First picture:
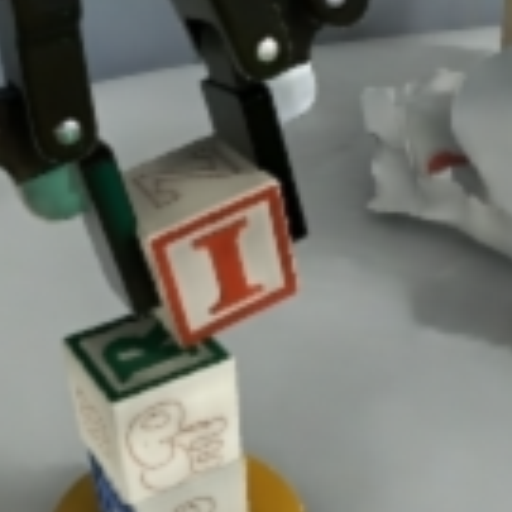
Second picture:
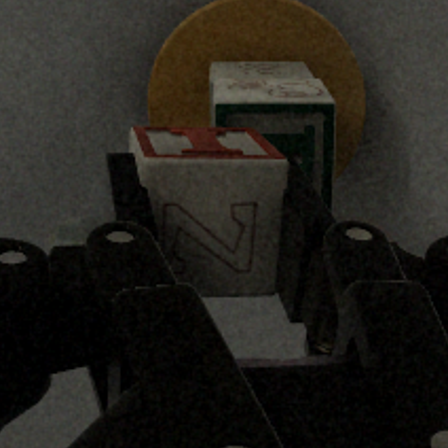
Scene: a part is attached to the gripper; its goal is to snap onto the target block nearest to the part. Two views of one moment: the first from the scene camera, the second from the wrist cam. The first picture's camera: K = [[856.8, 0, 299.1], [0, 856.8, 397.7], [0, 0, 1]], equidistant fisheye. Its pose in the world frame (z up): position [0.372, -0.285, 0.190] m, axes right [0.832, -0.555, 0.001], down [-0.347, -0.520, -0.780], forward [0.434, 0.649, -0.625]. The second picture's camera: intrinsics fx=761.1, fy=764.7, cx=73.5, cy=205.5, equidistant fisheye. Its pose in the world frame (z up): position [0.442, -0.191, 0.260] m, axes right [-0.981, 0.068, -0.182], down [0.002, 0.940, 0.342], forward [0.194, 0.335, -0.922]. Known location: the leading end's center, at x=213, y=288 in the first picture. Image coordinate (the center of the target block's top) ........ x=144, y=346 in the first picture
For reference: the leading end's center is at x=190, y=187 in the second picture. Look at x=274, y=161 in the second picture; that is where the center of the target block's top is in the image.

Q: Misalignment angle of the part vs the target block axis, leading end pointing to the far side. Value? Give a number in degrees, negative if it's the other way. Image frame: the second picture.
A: 1
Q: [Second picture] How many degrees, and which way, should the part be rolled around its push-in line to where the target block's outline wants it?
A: 4° counterclockwise.
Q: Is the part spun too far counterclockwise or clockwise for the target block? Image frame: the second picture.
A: Clockwise
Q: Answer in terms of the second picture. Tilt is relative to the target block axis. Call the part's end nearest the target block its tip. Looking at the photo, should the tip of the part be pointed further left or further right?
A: It should be pointed further right.
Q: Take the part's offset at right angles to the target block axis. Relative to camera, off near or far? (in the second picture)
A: Far
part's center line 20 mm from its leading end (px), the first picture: x=194, y=218
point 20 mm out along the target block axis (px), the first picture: x=135, y=268
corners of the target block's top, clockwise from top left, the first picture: x=58, y=336, x=174, y=296, x=237, y=357, x=110, y=406
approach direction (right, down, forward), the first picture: [0.00, 0.78, 0.63]
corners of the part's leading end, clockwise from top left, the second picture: x=129, y=125, x=255, y=126, x=246, y=246, x=126, y=247
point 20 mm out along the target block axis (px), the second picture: x=281, y=188
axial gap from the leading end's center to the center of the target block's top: 5.4 mm
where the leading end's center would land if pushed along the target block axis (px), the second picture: x=191, y=180
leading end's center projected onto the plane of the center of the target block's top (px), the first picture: x=214, y=308
